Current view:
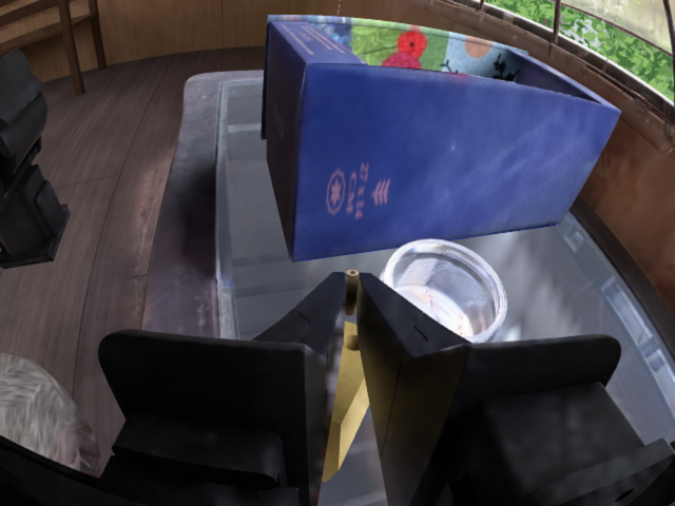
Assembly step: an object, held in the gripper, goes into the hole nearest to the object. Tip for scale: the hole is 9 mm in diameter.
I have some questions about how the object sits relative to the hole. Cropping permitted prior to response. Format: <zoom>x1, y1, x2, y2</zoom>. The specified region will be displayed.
<zoom>250, 230, 430, 410</zoom>
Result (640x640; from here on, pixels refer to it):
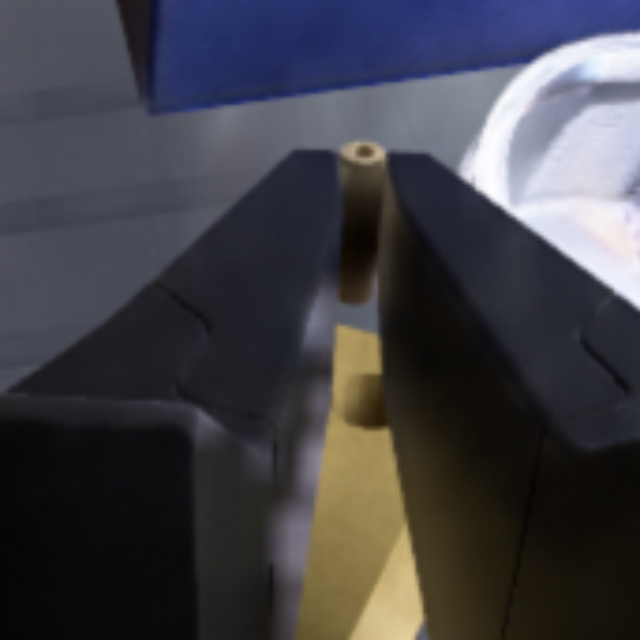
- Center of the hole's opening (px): [371, 400]
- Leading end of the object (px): [353, 293]
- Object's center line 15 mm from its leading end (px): [362, 156]
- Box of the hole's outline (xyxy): [329, 373, 414, 429]
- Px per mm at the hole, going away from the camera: 6.2
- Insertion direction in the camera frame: [-0.02, 0.90, 0.45]
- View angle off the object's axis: 53°
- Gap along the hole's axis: 18 mm
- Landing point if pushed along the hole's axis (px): [345, 435]

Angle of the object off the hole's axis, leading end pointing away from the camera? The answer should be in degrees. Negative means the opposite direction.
1

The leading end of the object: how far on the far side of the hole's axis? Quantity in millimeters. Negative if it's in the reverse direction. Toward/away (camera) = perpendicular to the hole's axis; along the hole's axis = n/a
-6

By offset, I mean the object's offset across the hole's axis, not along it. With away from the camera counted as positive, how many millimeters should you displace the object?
6 mm

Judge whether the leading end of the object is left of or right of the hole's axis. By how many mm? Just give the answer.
Left, 2 mm

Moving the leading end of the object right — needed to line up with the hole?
Yes
